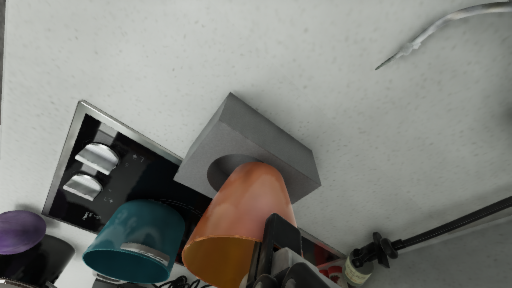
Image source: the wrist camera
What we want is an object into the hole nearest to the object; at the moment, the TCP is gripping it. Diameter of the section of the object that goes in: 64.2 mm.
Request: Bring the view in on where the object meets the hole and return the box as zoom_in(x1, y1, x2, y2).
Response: zoom_in(180, 108, 360, 288)
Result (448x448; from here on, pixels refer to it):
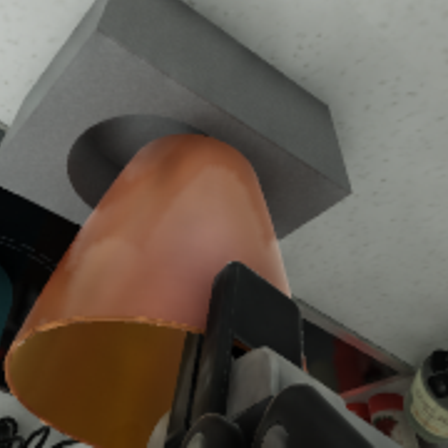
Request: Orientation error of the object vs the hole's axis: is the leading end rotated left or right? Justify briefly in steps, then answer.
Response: Leading end at [192, 182]
50 mm back along its center line: [172, 301]
If it were straight, that would be at [184, 305]
The difference has a component of 12.9 px left
At about 3.29 px/mm, that's 12.9 / 3.29 = 3.9 mm
Its rear end leans asin(3.9 / 50) = 4° that way, so its leading end points right
=> Right
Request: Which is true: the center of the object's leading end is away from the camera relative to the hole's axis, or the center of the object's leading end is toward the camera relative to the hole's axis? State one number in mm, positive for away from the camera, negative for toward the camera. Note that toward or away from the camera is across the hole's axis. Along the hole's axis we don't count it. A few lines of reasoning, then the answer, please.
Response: Leading end at [192, 182], hole at [149, 177]
Gap along the axis ≈ 2.5 mm
Pushed straight in, it lands at [193, 177]
Its miss has a component of 5.3 px toward the camera
Scale that way ≈ 1.74 px/mm
Offset = 5.3 / 1.74 = 3.0 mm
=> -3.0
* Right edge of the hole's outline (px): [231, 186]
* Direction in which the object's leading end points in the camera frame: [0.13, -0.57, 0.81]
